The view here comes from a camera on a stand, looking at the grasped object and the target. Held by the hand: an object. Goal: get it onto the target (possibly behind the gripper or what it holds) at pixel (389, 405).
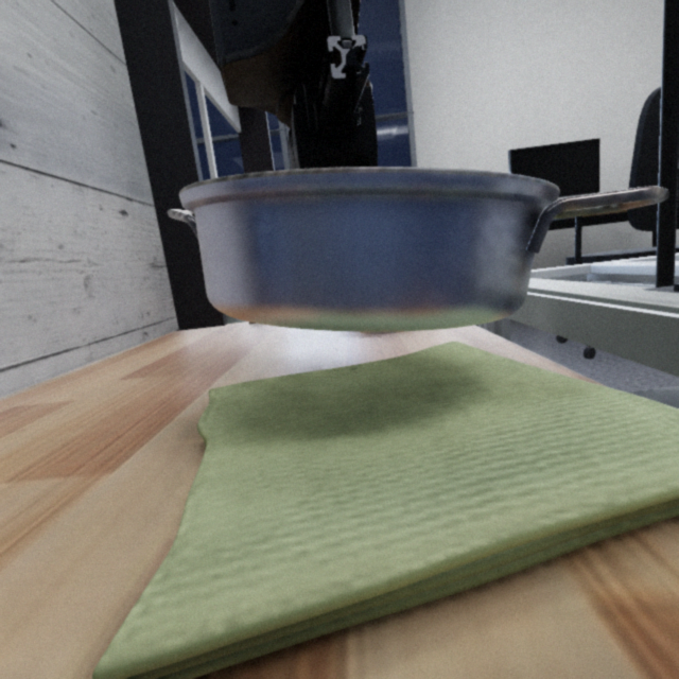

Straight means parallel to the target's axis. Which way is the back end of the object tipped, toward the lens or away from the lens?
Toward the lens
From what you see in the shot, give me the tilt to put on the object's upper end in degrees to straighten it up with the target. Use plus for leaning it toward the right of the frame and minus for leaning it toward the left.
-6.8°
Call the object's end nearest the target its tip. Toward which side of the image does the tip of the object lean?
Left
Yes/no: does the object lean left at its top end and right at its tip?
no
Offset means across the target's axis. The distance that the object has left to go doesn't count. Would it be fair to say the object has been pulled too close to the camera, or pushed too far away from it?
pushed
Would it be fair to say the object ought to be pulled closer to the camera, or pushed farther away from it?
pulled
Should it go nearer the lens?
Yes
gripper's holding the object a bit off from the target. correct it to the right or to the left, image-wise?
to the right
